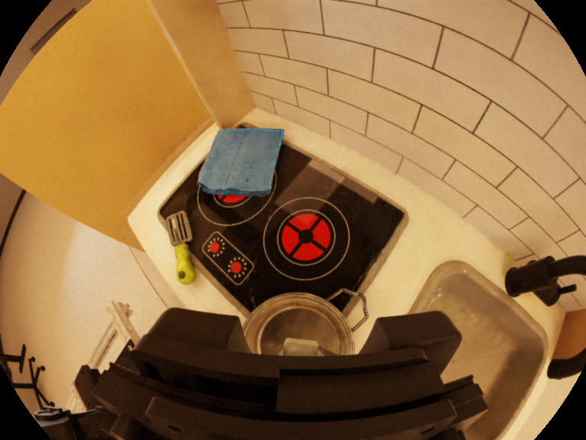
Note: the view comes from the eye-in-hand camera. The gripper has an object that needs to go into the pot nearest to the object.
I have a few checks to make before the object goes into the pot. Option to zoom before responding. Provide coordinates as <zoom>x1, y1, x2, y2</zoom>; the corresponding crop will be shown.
<zoom>220, 230, 430, 440</zoom>
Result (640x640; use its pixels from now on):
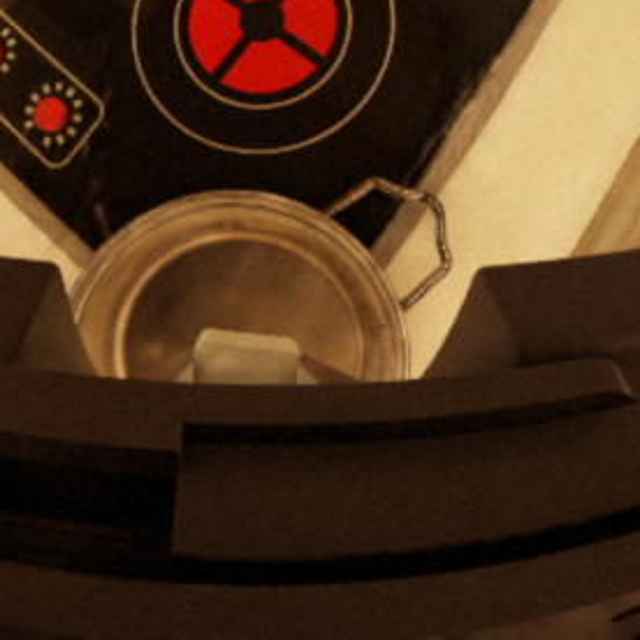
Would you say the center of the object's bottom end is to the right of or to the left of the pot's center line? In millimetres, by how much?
6.6 mm right
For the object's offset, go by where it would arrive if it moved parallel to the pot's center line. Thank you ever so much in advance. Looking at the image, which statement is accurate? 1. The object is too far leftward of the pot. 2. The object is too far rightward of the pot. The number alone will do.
2
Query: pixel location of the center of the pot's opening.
(225,368)
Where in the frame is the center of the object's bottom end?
(243,377)
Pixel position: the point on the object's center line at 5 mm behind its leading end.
(243,381)
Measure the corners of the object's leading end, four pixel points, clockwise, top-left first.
(201,326), (296,336), (285,424), (191,415)
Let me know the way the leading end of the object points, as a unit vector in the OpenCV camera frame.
[0.04, 0.36, 0.93]
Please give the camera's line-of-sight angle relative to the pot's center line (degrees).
14
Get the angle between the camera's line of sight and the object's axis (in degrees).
13
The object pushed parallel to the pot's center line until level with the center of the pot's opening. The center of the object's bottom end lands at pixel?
(249,368)
